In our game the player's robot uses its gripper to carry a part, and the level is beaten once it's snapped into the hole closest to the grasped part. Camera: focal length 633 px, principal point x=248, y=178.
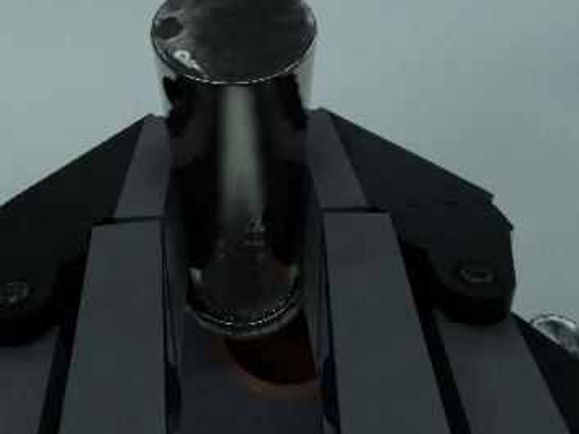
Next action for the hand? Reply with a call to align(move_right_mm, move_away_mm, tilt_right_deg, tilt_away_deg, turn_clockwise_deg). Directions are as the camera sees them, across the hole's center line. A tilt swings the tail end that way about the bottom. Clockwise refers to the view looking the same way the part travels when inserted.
align(8.9, -1.9, 0, 0, 0)
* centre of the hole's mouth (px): x=284, y=322
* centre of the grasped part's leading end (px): x=243, y=280
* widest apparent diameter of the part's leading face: 129 px
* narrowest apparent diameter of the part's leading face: 116 px
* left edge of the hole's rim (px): x=222, y=320
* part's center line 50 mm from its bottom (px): x=236, y=109
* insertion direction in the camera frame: [0.01, 0.60, 0.80]
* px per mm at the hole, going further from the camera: 4.3
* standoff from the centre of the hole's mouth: 14.7 mm
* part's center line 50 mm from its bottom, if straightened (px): x=238, y=107
